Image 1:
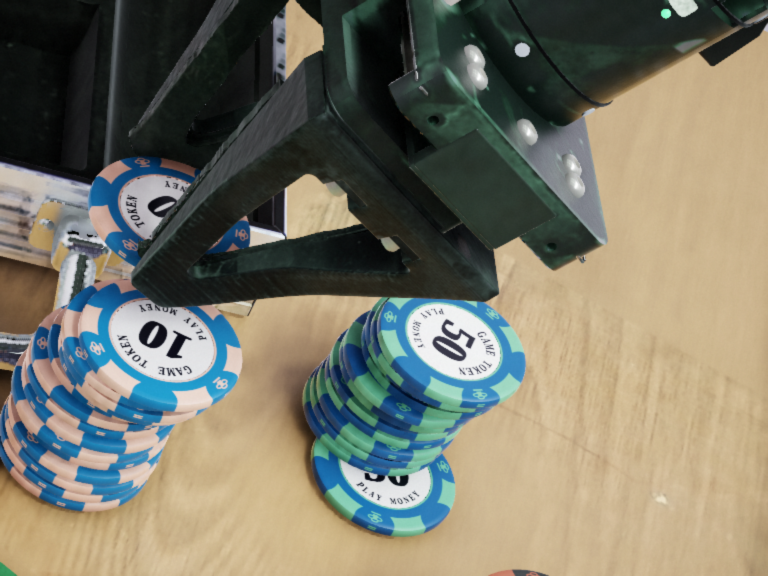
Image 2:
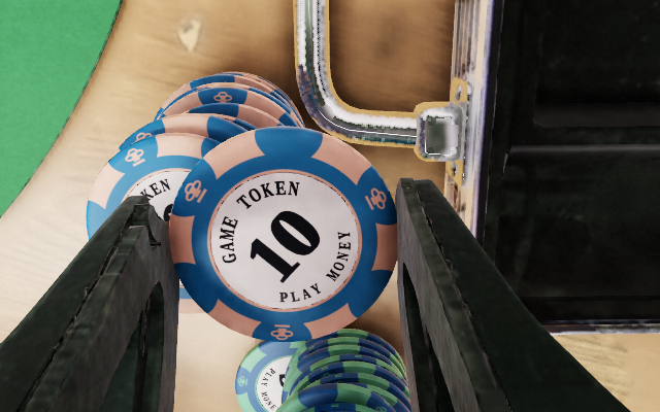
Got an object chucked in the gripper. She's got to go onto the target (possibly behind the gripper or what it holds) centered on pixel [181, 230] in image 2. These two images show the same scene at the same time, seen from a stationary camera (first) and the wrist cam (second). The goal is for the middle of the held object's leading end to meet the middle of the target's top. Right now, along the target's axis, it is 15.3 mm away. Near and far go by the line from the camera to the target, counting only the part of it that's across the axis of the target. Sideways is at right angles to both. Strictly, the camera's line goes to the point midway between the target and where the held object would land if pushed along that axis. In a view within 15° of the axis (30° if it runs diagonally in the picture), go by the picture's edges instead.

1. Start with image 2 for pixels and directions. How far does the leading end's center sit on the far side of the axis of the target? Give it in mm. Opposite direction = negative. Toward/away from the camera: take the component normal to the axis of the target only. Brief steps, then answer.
Image 2: leading end at (285, 236), target at (181, 230)
Image 1: leading end at (167, 223), target at (163, 339)
Let g be the gap along the axis, d the offset away from image 2's camera, and s the offset to the right in image 2
s ≈ 18.4 mm
In image 2 it looks -8.9 mm out along the axis: 0.43 g + 0.89 d - 0.16 s = -8.9
In image 1 it looks 25.4 mm out along the axis: 0.72 g - 0.13 d + 0.68 s = 25.4
Solving: g = 15.4 mm, d = -14.1 mm
Answer: -14.1
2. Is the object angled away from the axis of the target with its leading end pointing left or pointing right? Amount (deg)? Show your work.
Leading end at (285, 236)
10 mm back along its center line: (283, 260)
If it were straight, that would be at (281, 260)
The difference has a component of 1.6 px right
At about 6.23 px/mm, that's 1.6 / 6.23 = 0.3 mm
Its tail end leans asin(0.3 / 10) = 2° that way, so its leading end points left
Answer: left, 2°
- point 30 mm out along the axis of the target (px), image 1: (203, 252)
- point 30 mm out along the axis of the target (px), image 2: (132, 301)
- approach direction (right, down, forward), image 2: [-0.01, -0.32, 0.95]
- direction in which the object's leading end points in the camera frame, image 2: [-0.04, -0.32, 0.95]
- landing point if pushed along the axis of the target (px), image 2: (291, 208)
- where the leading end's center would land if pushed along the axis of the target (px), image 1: (148, 266)
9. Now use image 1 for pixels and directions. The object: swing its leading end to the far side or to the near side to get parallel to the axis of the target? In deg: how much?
far side, 2°
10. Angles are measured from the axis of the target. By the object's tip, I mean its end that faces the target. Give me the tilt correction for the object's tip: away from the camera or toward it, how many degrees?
Away from the camera, 2°
